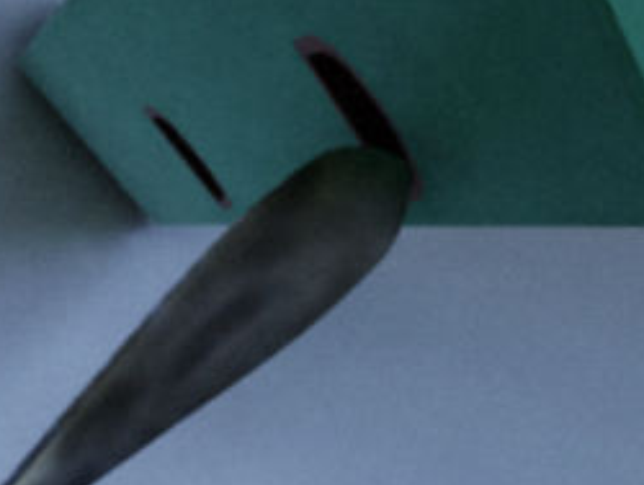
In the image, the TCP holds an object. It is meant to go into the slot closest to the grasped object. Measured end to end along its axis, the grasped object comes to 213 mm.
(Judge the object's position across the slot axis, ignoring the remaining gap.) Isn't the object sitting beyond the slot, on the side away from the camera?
No
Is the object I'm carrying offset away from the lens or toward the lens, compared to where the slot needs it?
It's offset toward the lens.
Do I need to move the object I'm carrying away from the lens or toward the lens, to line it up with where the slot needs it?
I need to move it away from the lens.
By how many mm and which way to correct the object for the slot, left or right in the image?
8.0 mm left
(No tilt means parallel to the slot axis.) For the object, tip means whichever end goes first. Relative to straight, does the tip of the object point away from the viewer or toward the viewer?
toward
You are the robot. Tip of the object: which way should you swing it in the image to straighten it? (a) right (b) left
b
